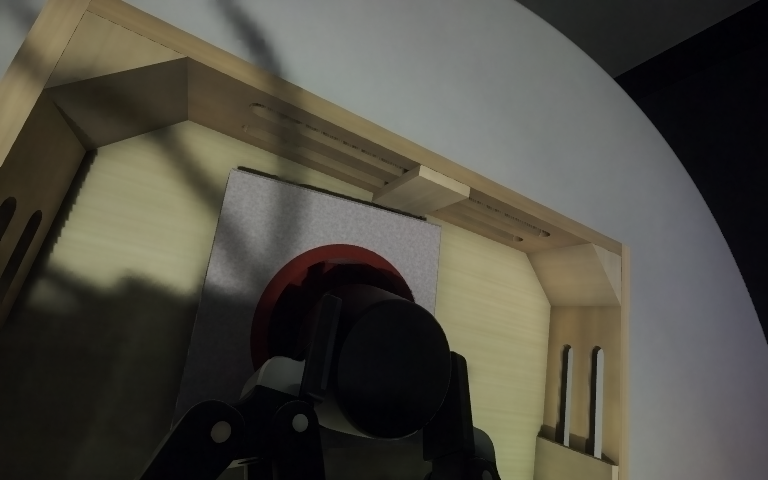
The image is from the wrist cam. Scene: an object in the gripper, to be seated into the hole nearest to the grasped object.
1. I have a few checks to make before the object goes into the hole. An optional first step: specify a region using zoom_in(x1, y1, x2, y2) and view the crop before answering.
zoom_in(100, 130, 450, 480)
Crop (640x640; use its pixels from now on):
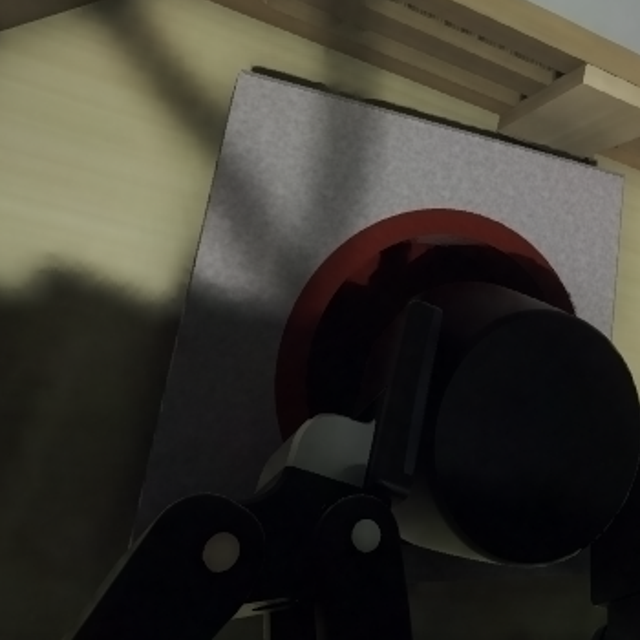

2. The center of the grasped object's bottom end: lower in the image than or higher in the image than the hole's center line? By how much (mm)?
Lower, 8 mm

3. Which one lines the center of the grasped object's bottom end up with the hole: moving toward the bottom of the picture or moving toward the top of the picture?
Up

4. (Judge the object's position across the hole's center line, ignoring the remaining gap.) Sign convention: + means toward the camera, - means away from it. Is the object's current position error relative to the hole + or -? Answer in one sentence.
The error is -.

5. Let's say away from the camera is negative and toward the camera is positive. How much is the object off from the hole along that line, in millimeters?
-8 mm

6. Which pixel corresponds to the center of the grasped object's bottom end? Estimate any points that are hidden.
(469, 410)

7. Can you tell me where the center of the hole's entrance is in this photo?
(446, 369)

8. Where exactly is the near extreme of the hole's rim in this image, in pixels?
(313, 335)

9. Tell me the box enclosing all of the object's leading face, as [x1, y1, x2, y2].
[340, 281, 578, 548]

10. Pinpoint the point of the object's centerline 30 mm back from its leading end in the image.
(527, 428)

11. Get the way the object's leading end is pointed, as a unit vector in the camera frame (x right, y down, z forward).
[-0.45, 0.15, 0.88]

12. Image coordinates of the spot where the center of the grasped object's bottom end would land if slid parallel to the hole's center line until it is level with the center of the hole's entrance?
(466, 409)
